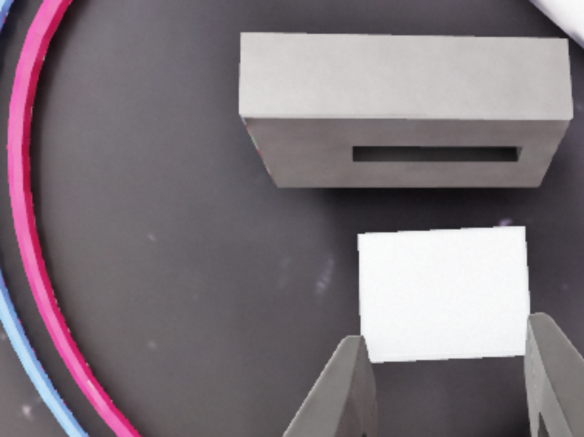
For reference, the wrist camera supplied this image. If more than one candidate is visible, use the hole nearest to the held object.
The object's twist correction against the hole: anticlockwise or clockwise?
The twist correction is clockwise.

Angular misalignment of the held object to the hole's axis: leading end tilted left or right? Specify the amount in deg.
1° left

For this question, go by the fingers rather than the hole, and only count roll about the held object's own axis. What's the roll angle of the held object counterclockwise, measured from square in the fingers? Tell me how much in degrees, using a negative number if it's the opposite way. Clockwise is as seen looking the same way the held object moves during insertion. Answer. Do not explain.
0

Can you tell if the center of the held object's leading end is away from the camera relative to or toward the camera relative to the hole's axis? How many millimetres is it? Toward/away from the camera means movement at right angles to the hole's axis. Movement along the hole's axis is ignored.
7 mm toward

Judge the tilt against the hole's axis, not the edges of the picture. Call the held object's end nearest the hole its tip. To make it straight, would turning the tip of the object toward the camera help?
No

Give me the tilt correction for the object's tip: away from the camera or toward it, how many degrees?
Away from the camera, 2°

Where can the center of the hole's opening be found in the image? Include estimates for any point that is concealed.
x=436, y=154

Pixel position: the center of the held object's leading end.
x=441, y=232

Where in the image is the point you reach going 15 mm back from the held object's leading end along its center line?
x=445, y=320

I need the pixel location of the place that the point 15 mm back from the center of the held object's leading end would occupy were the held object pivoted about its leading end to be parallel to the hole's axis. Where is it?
x=444, y=319

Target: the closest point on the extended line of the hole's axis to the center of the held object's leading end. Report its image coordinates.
x=439, y=245

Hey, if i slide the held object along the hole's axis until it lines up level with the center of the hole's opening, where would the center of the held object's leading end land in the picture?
x=438, y=135
